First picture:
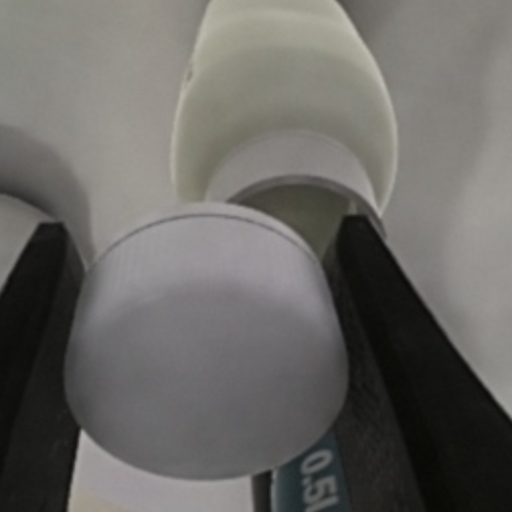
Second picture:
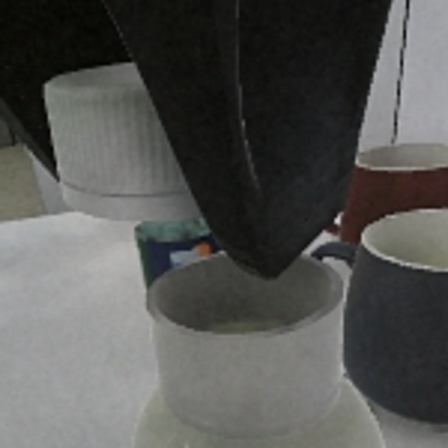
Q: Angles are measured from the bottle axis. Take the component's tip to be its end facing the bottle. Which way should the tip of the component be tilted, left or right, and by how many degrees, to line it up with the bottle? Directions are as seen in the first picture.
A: Right, 4 degrees
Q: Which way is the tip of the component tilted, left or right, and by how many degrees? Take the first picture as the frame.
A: Left, 4 degrees
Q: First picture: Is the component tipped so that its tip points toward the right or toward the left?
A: Its tip points toward the left.
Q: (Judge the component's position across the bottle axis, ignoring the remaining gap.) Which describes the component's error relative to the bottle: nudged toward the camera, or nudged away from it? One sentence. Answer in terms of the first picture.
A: It's nudged toward the camera.
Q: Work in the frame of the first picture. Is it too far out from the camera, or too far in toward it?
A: Too far in toward the camera, 1 mm.
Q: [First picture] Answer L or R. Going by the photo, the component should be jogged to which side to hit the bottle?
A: R
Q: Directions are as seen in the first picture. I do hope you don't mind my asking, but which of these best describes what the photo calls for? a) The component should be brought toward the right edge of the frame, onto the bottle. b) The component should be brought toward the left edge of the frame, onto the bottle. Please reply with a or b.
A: a
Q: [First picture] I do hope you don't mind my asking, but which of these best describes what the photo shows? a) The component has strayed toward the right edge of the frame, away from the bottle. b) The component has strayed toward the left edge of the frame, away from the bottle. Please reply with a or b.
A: b
